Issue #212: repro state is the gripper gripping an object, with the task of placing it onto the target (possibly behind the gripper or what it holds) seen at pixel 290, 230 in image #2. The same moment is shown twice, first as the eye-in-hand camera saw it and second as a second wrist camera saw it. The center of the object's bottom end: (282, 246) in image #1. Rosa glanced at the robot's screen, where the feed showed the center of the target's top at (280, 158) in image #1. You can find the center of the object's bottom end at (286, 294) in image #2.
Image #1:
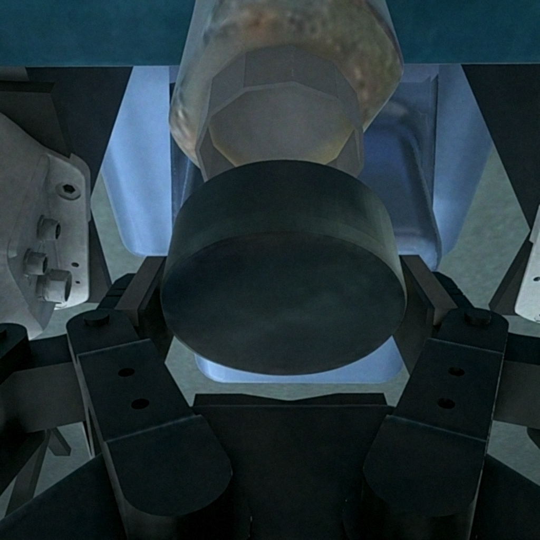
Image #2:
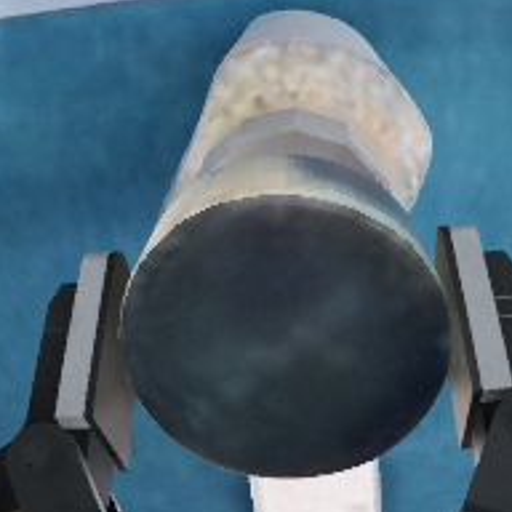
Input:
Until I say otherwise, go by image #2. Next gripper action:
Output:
It's lined up and straight, so slide it straight on.
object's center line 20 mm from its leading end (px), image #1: (283, 303)
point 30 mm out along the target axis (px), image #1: (281, 223)
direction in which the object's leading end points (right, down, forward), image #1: [0.00, -0.76, 0.65]
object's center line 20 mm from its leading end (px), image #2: (284, 341)
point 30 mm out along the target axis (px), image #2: (289, 279)
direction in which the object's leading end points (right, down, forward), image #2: [-0.01, -0.31, 0.95]
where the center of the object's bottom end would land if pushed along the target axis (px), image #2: (288, 228)
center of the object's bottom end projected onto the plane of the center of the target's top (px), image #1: (281, 159)

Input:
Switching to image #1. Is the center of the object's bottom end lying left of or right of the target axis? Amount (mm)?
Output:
right, 0.3 mm
